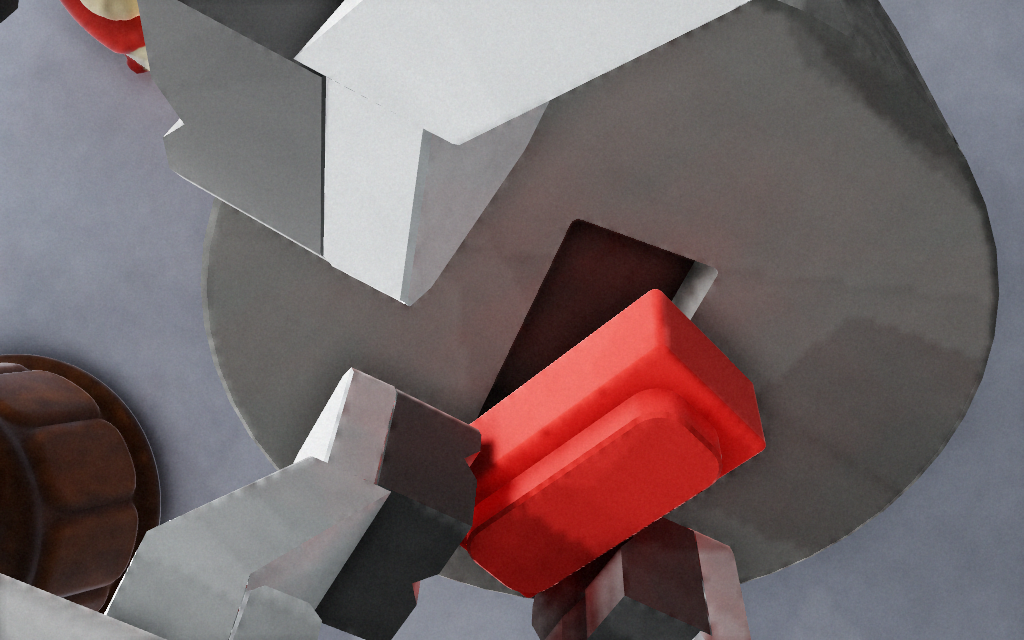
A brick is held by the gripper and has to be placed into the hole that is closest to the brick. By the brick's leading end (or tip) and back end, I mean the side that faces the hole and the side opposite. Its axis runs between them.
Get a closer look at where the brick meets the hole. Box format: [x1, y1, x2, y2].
[360, 40, 880, 560]
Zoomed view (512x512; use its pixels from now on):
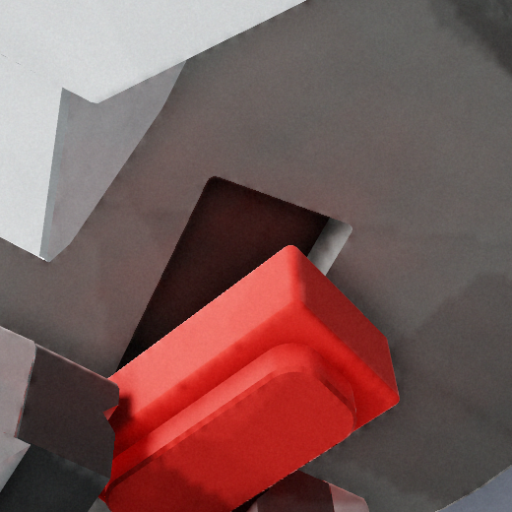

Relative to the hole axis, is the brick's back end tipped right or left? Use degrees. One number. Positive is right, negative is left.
1.4

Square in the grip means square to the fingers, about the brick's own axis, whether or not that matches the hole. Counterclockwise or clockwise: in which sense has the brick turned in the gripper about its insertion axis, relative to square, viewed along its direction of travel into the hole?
Clockwise

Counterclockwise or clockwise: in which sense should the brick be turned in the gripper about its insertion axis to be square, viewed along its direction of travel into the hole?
Counterclockwise

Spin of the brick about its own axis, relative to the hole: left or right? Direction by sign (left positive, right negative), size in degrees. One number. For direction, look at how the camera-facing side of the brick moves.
-25.7

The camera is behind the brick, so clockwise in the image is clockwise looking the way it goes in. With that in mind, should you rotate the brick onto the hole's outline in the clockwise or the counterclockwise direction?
Rotate it in the counterclockwise direction.

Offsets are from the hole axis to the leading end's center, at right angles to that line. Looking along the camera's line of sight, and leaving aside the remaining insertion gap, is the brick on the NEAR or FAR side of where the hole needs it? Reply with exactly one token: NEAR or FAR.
FAR

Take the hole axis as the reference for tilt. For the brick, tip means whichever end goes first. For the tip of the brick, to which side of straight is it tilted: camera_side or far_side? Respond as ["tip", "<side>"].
["tip", "far_side"]

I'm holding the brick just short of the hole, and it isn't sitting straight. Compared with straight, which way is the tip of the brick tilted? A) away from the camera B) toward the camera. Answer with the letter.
A

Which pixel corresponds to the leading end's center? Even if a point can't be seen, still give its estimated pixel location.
(225, 374)

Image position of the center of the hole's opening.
(224, 309)

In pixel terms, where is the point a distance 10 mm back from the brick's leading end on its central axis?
(226, 435)

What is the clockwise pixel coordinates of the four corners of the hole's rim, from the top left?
(210, 174), (355, 226), (236, 423), (109, 382)

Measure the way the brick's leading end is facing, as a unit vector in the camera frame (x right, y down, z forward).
[0.05, -0.53, 0.84]

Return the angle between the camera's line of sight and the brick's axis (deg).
37.4 deg

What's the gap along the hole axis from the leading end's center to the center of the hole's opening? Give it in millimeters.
10.4 mm

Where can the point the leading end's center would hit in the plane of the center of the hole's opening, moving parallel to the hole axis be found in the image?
(226, 313)

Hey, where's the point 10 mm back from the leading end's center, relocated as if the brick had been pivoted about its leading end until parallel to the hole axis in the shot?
(223, 441)
